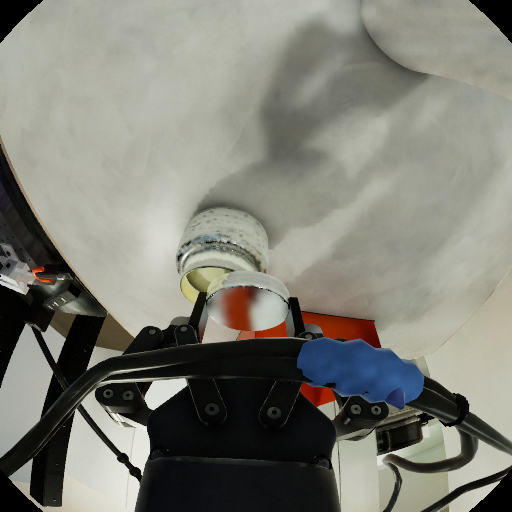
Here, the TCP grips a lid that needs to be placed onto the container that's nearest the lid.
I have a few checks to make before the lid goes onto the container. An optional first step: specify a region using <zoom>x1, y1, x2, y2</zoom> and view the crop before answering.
<zoom>130, 210, 360, 440</zoom>
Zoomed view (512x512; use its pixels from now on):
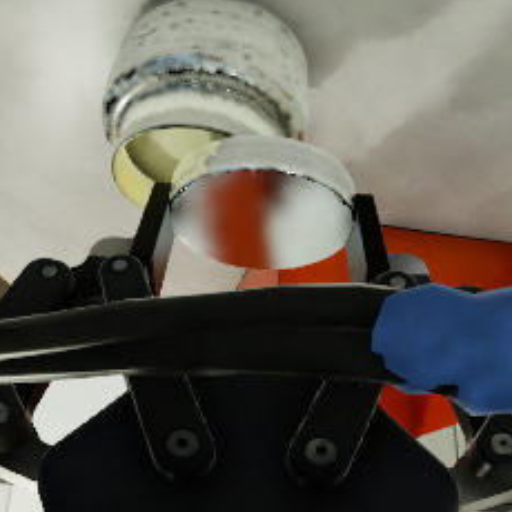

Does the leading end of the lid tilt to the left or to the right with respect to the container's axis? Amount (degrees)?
0.6 deg right

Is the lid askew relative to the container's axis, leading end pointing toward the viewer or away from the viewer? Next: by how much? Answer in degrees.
0.4 deg away
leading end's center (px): (262, 195)
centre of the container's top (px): (193, 183)
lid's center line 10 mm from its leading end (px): (261, 219)
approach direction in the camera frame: [0.02, -0.70, 0.72]
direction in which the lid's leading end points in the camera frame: [0.03, -0.69, 0.72]
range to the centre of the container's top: 17.7 cm
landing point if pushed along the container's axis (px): (263, 192)
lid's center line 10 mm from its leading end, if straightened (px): (261, 219)
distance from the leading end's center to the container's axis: 24 mm
